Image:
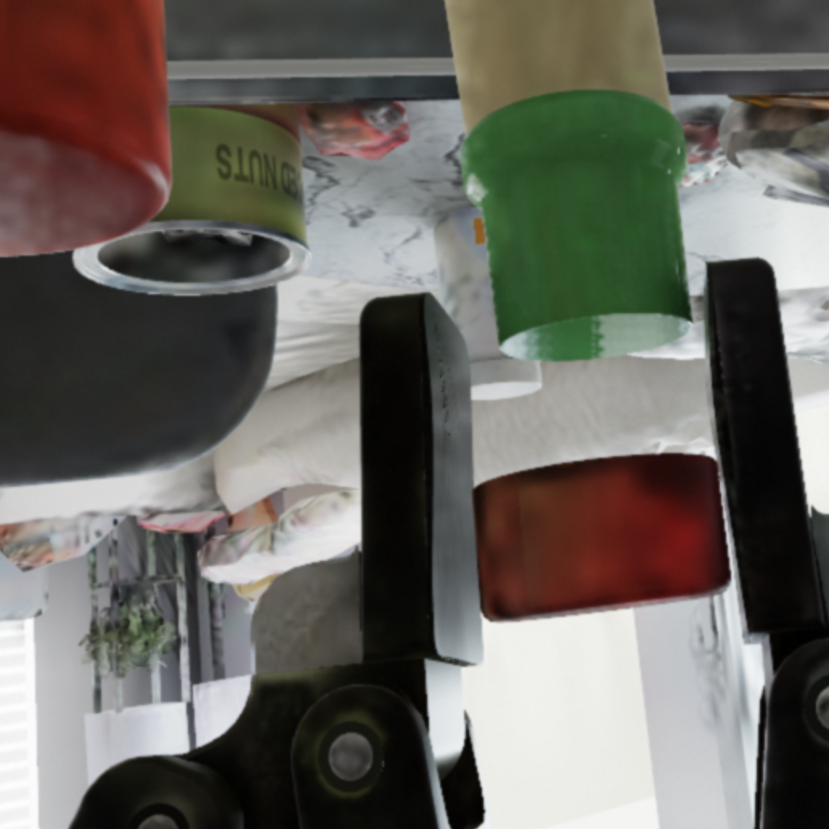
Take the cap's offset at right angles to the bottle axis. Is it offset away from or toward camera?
Toward

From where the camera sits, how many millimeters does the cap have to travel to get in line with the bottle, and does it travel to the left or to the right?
2 mm, to the right

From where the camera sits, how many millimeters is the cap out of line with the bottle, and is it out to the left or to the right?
2 mm, to the left

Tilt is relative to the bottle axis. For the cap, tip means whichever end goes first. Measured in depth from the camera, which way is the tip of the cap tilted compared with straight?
Away from the camera
